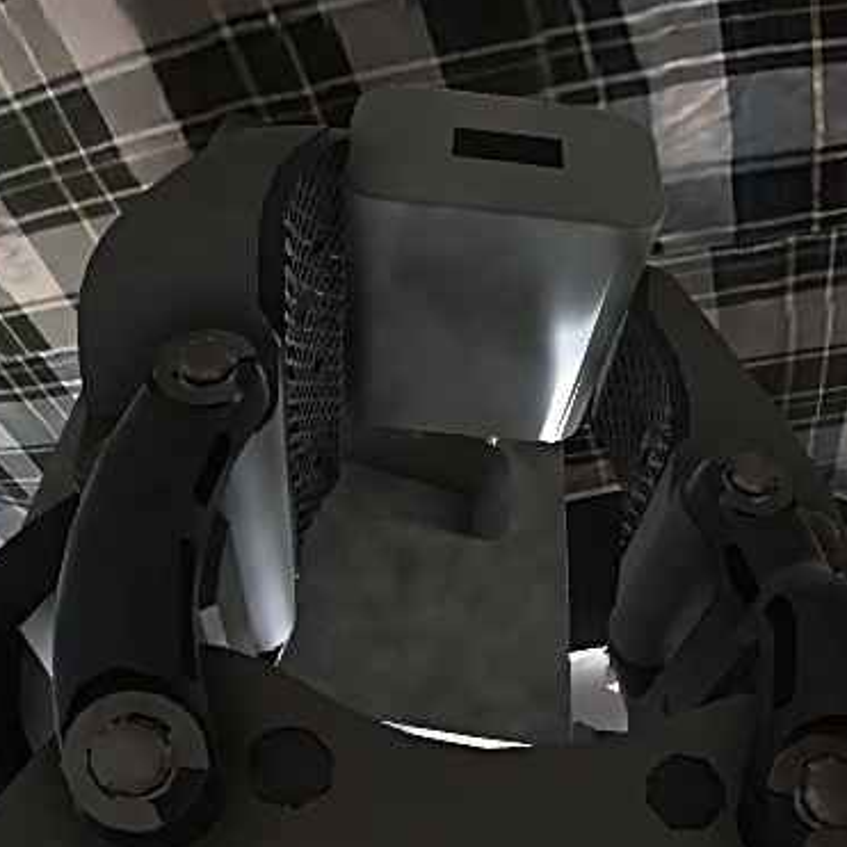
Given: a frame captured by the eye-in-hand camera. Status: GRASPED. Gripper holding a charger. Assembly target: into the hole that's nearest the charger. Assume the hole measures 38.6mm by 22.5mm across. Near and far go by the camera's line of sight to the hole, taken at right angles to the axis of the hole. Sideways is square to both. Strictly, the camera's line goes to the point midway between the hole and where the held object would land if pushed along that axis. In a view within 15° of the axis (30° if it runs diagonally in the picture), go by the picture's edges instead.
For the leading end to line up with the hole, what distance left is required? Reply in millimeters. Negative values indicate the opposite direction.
2.8

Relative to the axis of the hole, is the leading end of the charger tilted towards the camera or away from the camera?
away

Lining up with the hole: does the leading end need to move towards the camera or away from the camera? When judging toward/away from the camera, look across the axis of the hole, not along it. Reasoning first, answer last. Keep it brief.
Leading end at [454, 429], hole at [411, 468]
Gap along the axis ≈ 8.8 mm
Pushed straight in, it lands at [437, 456]
Its miss has a component of 23.1 px away from the camera
Scale that way ≈ 4.23 px/mm
Offset = 23.1 / 4.23 = 5.5 mm
Answer: towards

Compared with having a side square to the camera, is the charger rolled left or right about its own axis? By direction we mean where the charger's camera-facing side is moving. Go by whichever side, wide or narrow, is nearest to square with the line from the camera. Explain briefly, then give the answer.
Across its leading end, its midline runs from [415, 425] to [494, 433]
Square to the camera, that would run from [415, 422] to [493, 436]
So it's rolled about 6° right
Answer: right

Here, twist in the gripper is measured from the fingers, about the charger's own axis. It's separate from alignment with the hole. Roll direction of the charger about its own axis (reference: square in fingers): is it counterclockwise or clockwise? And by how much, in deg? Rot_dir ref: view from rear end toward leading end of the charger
1° counterclockwise
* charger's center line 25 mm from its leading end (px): [470, 345]
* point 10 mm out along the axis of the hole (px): [431, 436]
